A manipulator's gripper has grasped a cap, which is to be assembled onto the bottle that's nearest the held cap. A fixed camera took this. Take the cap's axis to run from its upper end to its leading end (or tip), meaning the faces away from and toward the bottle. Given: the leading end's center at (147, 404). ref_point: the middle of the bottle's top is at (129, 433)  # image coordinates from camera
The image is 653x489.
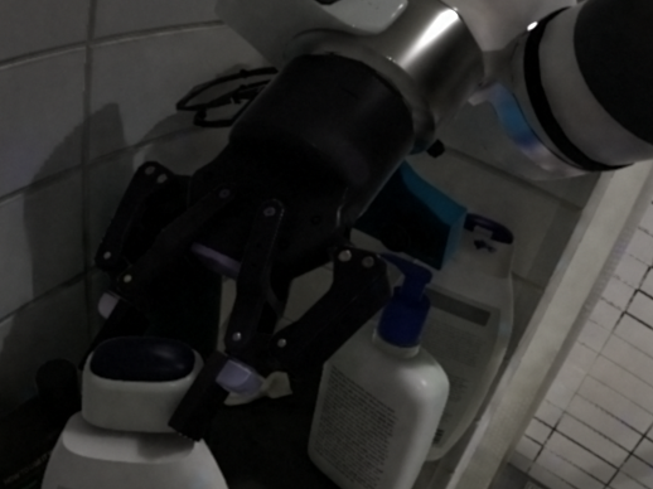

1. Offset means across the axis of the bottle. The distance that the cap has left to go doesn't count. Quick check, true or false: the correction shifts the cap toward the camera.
True
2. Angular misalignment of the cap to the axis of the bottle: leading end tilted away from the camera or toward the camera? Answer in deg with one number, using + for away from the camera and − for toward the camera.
3
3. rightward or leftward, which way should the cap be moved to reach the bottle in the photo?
leftward
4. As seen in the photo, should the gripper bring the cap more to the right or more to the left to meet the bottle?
It should bring it more to the left.
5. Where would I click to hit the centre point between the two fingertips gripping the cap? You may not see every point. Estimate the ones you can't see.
(131, 410)
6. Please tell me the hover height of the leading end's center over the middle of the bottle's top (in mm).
6 mm
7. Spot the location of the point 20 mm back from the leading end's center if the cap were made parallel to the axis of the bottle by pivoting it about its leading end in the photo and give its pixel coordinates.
(146, 370)
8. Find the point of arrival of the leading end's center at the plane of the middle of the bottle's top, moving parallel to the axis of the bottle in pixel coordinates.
(147, 413)
